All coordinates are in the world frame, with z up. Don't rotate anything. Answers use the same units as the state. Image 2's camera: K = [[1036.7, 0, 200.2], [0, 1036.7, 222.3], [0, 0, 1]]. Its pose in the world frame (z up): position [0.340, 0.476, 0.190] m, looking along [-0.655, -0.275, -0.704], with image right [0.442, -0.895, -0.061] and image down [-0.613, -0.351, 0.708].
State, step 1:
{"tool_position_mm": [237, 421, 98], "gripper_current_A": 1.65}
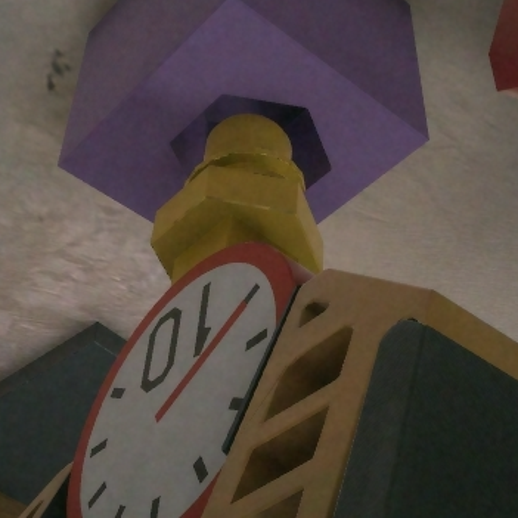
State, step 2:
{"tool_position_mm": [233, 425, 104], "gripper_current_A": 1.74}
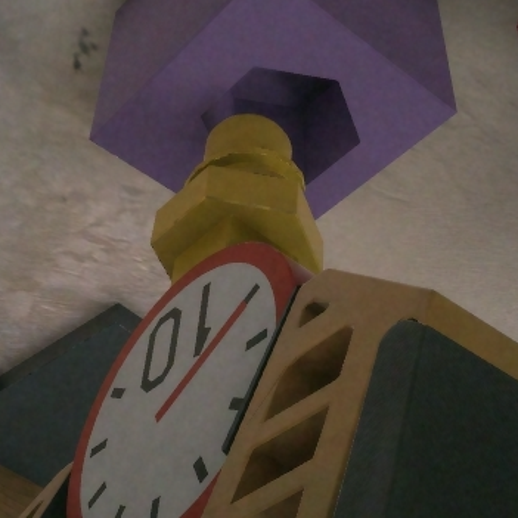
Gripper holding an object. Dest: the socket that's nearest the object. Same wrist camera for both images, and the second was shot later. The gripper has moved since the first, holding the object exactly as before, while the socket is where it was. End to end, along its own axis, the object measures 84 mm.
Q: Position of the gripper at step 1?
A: [237, 421, 98]
